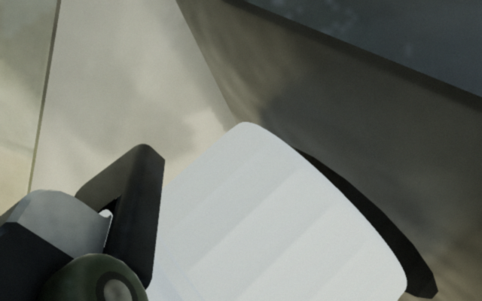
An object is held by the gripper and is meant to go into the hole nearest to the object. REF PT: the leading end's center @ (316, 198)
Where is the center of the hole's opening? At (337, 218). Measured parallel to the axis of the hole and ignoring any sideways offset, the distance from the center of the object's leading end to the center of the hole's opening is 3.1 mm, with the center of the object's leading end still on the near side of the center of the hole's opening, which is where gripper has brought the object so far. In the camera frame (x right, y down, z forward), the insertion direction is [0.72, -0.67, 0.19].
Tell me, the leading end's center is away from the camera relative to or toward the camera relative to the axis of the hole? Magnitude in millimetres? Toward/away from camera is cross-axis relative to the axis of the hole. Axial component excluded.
toward, 11.9 mm

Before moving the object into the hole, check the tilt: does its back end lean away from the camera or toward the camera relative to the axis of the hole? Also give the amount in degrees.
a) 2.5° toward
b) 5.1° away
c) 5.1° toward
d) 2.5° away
b

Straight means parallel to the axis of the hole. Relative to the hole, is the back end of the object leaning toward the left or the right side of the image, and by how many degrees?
Toward the left side, 1.6 degrees

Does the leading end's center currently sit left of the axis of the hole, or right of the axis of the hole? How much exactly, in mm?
left, 7.8 mm

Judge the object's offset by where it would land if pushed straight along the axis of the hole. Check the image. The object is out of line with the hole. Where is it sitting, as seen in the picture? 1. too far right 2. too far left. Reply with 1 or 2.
2
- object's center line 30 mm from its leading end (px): (234, 278)
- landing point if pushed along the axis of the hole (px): (324, 190)
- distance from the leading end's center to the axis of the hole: 14.2 mm
